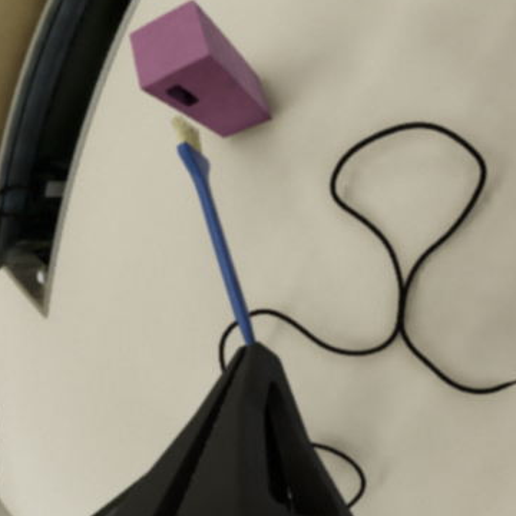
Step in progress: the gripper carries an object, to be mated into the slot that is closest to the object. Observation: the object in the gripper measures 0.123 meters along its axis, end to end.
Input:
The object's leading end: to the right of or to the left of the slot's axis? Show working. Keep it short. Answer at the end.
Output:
Leading end at (184, 124), slot at (183, 96)
Gap along the axis ≈ 14.2 mm
Pushed straight in, it lands at (178, 98)
Its miss has a component of 5.1 px left
Scale that way ≈ 2.2 px/mm
Offset = 5.1 / 2.2 = 2.3 mm
Final answer: left
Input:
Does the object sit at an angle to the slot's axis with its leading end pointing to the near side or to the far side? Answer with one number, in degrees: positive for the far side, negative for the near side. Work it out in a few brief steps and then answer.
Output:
If it were straight, the object would be seen about 65° from end-on
It's seen about 52° from end-on
Its tail end leans 65 - 52 = 13° to the near side, so its leading end points to the far side
Final answer: 13
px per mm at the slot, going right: 2.2
